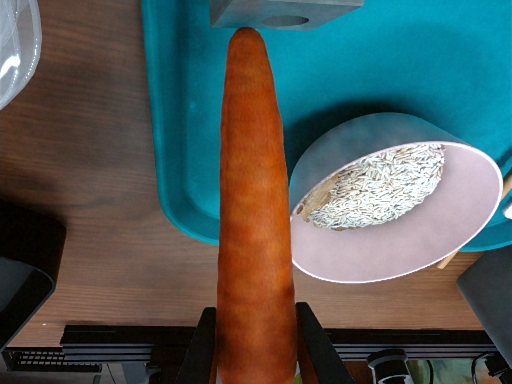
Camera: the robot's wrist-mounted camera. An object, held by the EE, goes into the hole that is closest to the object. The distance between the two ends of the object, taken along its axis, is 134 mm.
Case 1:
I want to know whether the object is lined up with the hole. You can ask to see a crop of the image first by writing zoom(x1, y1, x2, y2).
zoom(150, 0, 360, 210)
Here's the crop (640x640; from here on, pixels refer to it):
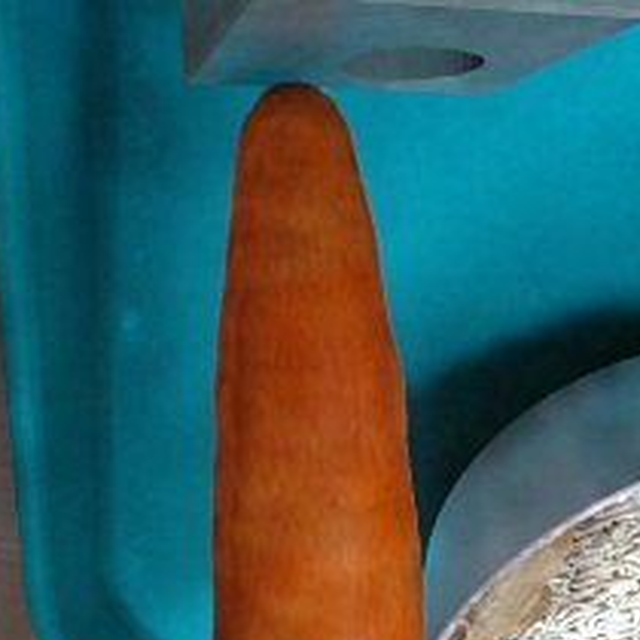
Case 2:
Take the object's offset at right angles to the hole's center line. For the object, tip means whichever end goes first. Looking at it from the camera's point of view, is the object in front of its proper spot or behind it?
front
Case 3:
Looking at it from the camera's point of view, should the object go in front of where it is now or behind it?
behind
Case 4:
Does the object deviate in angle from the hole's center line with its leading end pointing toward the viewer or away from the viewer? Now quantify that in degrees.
0 deg
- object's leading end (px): (293, 78)
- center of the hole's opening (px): (412, 64)
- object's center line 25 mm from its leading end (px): (302, 362)
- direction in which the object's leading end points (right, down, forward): [-0.03, -0.96, -0.27]
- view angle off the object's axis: 78 deg
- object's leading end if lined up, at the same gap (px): (412, 83)
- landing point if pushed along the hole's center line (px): (292, 58)
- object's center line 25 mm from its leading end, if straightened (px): (303, 362)
